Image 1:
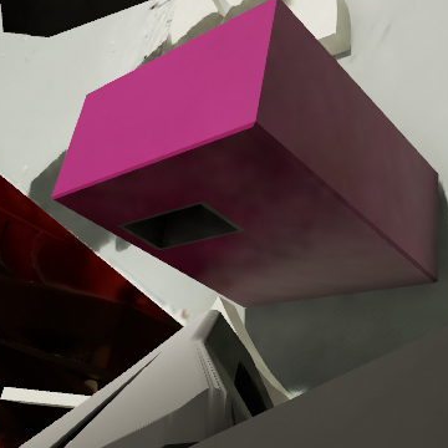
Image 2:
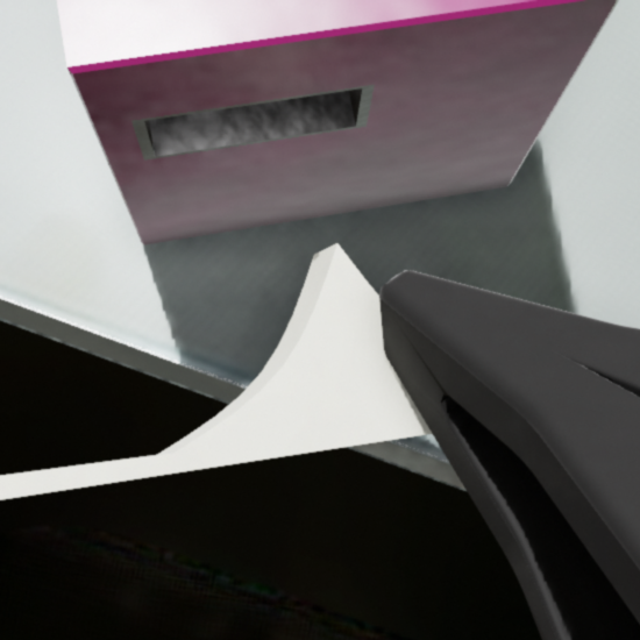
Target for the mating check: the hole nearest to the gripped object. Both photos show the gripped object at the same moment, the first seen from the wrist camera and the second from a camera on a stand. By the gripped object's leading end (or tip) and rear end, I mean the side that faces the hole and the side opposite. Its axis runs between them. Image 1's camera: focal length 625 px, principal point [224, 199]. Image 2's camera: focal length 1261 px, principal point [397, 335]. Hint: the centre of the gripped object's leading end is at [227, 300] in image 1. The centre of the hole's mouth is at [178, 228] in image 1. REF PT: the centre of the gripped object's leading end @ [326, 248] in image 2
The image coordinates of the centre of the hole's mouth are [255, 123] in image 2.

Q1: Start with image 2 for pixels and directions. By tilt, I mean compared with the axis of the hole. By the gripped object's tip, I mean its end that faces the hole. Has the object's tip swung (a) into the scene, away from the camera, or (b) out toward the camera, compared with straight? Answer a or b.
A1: b
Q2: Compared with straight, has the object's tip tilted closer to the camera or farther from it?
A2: Closer to the camera.
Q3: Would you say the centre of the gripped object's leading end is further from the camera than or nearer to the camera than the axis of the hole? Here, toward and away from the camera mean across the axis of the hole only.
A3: Further
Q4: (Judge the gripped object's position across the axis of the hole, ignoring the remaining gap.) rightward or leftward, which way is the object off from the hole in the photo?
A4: rightward
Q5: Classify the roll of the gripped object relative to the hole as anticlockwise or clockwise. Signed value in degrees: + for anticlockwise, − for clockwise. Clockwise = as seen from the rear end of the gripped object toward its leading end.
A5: -17
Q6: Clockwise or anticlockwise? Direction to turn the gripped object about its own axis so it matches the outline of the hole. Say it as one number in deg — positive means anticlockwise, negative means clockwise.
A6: +17
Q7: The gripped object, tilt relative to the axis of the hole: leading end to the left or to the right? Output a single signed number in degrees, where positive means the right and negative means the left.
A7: +3
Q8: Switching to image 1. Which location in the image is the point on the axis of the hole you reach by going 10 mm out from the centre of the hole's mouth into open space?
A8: [169, 267]
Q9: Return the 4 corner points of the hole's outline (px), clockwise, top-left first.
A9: [122, 226], [200, 203], [238, 230], [160, 248]
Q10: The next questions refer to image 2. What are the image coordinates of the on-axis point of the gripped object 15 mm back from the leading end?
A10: [341, 361]
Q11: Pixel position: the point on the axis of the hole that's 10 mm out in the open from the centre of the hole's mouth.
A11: [269, 201]
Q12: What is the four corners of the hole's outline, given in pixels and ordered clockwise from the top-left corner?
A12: [144, 120], [362, 88], [355, 126], [155, 156]
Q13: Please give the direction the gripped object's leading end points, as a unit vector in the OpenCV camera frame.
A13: [-0.14, -0.99, 0.05]
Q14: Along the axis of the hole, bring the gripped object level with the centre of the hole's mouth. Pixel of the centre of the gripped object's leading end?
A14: [307, 150]
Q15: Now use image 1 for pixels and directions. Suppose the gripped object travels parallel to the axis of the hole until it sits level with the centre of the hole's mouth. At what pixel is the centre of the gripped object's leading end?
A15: [236, 246]
